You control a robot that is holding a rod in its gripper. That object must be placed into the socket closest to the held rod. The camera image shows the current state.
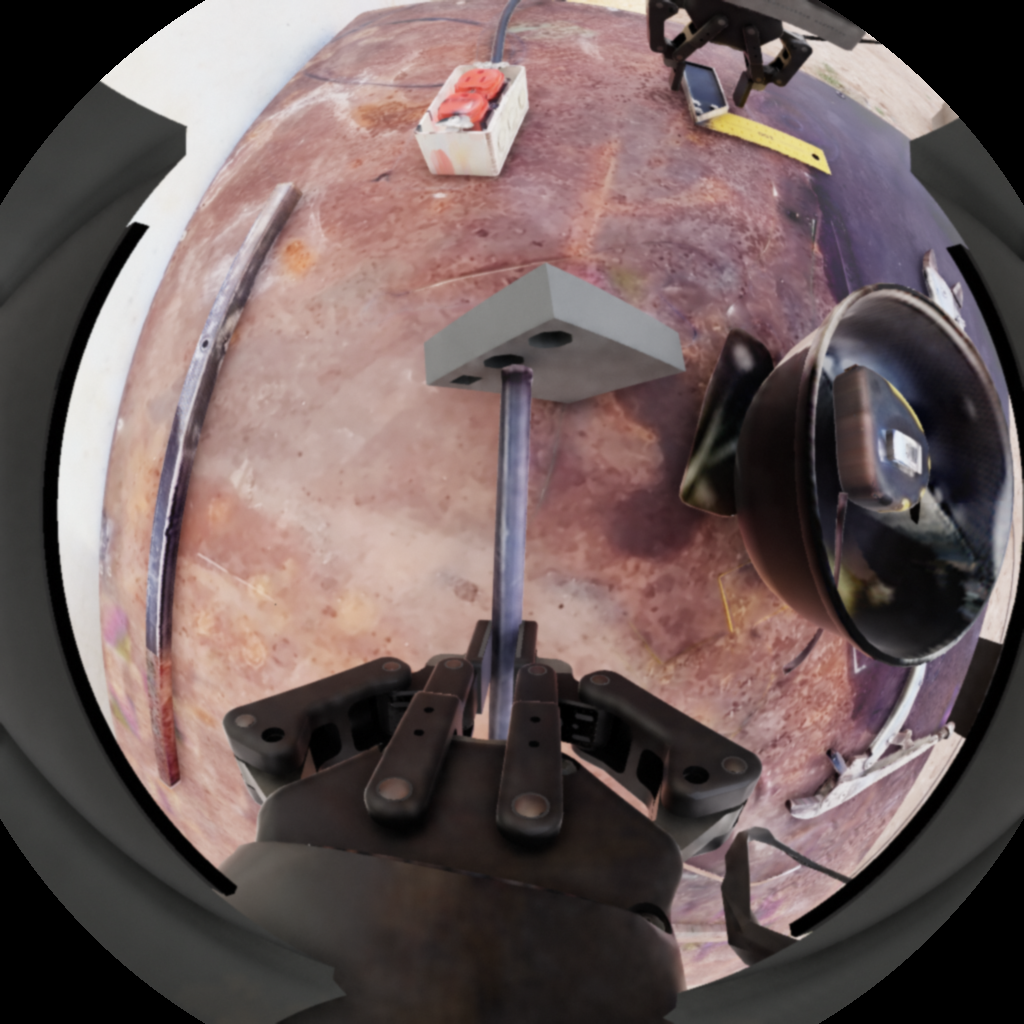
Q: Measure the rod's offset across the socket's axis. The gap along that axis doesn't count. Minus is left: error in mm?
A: 5.1 mm

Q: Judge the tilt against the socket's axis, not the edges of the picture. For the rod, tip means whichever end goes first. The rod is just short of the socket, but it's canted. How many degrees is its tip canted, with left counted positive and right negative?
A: -8.1°

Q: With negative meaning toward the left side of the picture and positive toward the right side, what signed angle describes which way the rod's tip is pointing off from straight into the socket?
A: +8.1°

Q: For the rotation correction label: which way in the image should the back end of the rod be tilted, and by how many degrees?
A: Right, 8.1°
